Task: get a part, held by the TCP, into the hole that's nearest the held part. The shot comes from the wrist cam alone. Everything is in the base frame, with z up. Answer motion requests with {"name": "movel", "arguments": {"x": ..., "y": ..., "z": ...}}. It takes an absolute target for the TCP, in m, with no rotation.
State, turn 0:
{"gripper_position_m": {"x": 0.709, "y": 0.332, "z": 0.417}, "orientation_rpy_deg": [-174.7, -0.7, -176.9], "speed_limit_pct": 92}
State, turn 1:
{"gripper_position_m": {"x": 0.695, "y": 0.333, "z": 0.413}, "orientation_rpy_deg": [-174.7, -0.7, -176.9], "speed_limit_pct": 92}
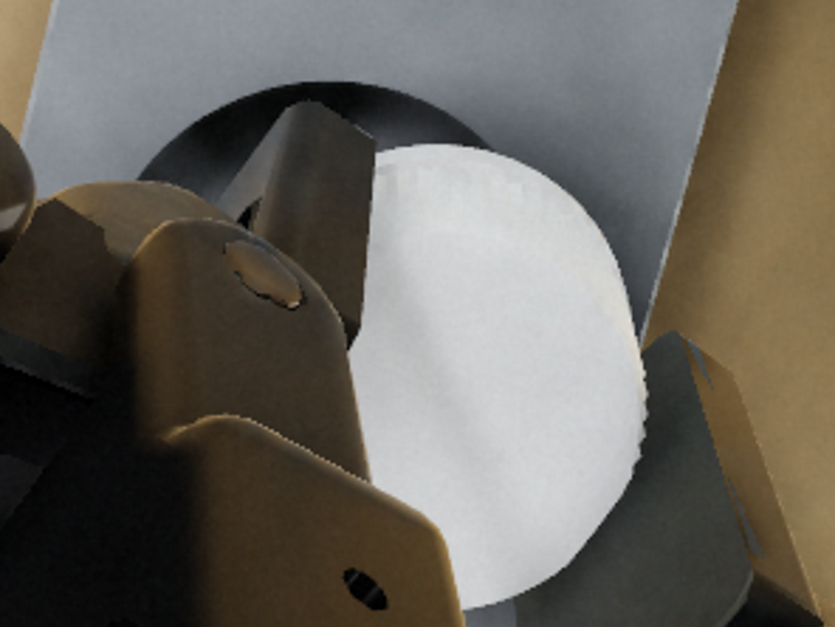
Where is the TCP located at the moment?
{"x": 0.695, "y": 0.333, "z": 0.413}
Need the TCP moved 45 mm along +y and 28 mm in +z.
{"name": "movel", "arguments": {"x": 0.695, "y": 0.378, "z": 0.441}}
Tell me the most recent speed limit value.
92%
